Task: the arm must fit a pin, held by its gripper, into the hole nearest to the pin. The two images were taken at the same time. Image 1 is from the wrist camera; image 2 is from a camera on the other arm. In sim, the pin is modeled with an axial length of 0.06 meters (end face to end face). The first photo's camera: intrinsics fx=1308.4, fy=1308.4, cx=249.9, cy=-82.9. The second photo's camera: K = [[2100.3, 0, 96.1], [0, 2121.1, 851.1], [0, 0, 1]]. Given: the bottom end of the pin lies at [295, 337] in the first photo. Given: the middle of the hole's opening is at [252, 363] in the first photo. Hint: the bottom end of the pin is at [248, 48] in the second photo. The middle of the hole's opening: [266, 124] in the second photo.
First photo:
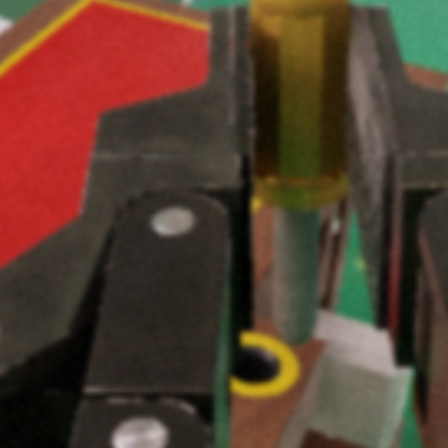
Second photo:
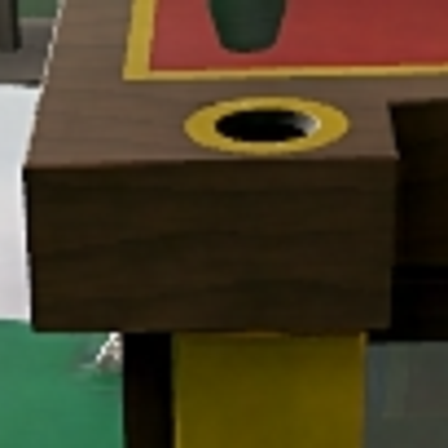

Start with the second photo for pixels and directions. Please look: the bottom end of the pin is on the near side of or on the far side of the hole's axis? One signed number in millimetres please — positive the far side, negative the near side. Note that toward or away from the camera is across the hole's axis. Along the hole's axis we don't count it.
-6
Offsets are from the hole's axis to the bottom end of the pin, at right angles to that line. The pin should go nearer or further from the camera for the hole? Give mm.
Further, 6 mm.
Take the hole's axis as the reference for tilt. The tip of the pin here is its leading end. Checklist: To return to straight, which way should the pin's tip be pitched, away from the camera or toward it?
The tip should be pitched 7° away from the camera.
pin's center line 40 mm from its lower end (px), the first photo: [298, 69]
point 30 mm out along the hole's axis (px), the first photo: [278, 178]
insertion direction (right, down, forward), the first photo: [-0.12, 0.93, 0.35]
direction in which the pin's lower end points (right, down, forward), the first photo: [0.00, 0.94, 0.33]
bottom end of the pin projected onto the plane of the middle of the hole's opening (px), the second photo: [247, 150]
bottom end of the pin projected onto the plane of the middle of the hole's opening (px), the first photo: [288, 383]
